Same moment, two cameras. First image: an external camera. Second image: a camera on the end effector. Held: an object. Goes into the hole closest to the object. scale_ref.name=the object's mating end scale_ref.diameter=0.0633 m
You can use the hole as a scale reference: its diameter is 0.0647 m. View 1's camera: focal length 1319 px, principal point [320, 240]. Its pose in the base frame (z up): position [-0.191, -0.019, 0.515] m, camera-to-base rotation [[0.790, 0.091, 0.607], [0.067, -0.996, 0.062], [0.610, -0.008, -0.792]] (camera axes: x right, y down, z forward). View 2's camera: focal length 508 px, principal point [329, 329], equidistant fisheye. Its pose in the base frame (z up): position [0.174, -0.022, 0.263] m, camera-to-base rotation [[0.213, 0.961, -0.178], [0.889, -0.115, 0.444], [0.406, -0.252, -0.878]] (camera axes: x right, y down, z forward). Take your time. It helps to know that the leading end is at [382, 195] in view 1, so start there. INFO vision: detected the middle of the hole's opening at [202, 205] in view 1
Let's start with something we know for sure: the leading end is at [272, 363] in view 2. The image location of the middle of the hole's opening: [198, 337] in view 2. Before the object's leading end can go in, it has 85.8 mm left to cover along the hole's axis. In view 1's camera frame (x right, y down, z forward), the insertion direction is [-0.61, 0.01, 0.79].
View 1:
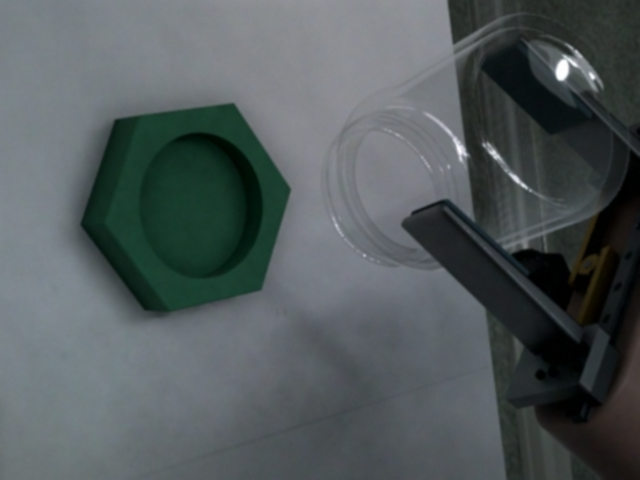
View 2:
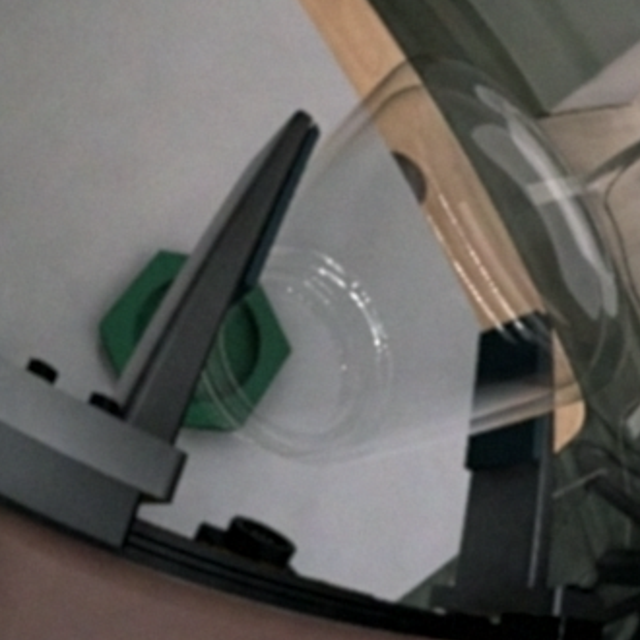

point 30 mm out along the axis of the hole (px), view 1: [241, 203]
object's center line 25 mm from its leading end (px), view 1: [419, 177]
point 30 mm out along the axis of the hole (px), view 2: [209, 321]
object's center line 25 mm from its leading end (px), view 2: [316, 337]
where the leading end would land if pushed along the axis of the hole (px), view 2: [219, 397]
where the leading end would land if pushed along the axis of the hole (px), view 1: [260, 201]
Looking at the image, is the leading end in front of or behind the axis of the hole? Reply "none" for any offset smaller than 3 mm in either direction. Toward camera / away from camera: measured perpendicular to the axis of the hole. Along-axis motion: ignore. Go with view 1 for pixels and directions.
behind
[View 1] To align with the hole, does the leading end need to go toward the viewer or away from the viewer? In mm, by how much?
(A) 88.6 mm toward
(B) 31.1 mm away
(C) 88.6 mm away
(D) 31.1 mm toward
D
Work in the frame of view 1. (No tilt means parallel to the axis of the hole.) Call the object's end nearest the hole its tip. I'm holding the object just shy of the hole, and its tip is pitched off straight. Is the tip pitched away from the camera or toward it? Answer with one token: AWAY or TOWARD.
AWAY
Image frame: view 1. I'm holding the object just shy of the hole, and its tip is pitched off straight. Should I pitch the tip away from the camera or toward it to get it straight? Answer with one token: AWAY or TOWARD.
TOWARD
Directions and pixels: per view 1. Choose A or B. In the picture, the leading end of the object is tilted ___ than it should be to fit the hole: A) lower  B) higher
A
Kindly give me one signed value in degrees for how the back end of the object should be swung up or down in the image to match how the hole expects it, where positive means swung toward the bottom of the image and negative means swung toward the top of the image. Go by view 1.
+14°
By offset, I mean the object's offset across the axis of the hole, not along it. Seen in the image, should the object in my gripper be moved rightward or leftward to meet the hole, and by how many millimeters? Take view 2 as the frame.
Leftward, 12.1 mm
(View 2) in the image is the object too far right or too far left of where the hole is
too far right
